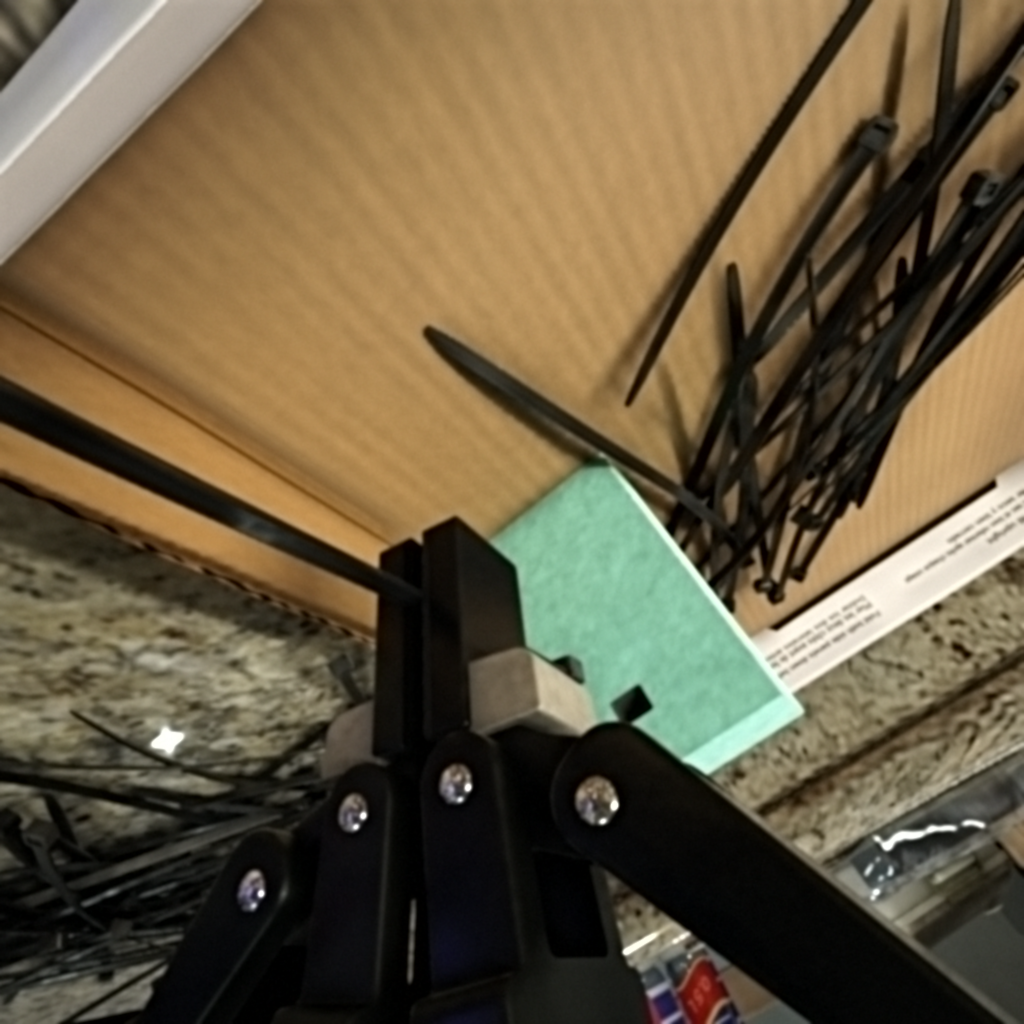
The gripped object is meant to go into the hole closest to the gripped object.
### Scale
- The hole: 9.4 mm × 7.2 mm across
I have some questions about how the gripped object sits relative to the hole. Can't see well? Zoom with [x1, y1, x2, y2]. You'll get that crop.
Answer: [530, 620, 680, 770]
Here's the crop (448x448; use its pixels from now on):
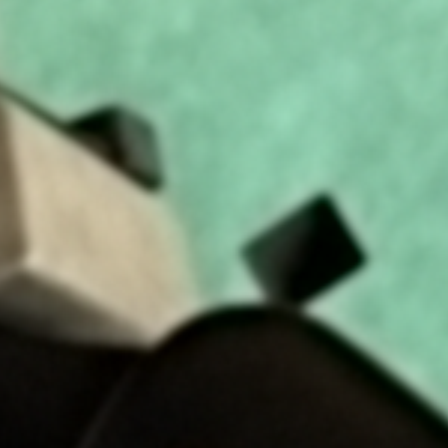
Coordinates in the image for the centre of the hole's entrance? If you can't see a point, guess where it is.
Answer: [303, 255]
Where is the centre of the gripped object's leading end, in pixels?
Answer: [127, 172]
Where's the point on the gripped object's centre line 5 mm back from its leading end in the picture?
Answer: [97, 156]
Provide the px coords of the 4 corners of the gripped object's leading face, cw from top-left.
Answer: [80, 156], [162, 126], [176, 189], [92, 218]
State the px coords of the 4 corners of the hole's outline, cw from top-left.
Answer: [241, 249], [324, 191], [367, 262], [281, 320]
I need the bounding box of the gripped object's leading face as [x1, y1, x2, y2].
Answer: [80, 126, 176, 218]
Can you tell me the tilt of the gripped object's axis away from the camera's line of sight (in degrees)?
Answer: 31
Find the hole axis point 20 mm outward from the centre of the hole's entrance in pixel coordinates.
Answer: [212, 217]
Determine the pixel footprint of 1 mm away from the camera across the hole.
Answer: 10.9
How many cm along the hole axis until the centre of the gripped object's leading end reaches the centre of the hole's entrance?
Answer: 3.0 cm
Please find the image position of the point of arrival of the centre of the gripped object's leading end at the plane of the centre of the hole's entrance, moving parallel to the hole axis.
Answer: [271, 234]
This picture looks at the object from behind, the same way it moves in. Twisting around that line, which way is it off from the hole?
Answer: Clockwise.
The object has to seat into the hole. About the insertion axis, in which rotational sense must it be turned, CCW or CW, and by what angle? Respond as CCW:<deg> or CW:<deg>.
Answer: CCW:16
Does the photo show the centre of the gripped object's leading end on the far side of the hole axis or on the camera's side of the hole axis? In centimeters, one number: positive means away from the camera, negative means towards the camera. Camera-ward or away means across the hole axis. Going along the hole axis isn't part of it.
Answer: 0.3
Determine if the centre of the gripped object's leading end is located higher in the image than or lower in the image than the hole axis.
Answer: Higher
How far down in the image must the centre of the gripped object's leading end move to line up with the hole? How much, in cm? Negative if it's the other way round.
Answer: 0.1
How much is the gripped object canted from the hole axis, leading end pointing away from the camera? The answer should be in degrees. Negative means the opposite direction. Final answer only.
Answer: -3
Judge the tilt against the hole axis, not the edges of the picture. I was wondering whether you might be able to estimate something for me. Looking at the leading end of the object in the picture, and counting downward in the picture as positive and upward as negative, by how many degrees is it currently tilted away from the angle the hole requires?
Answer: +3°
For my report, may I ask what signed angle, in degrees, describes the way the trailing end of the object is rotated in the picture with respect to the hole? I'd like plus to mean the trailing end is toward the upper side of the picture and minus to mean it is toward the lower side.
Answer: +3°
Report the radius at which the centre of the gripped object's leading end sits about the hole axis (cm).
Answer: 0.4
